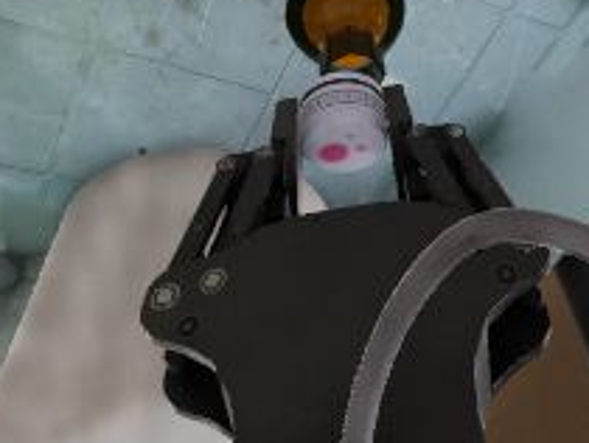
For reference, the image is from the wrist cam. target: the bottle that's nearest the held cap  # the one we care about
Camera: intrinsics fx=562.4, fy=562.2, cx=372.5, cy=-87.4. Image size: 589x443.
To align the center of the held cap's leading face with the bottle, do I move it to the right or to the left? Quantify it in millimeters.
Right, 5 mm

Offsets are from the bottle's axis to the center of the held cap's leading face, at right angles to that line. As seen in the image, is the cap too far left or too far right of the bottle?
Too far left

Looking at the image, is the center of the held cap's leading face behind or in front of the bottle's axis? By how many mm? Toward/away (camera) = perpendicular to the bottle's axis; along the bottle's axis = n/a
Behind, 4 mm
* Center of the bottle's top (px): [352, 76]
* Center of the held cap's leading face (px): [341, 100]
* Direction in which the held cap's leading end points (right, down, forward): [-0.11, -0.54, 0.84]
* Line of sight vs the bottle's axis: 42°
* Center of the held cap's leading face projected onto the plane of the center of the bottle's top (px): [340, 86]
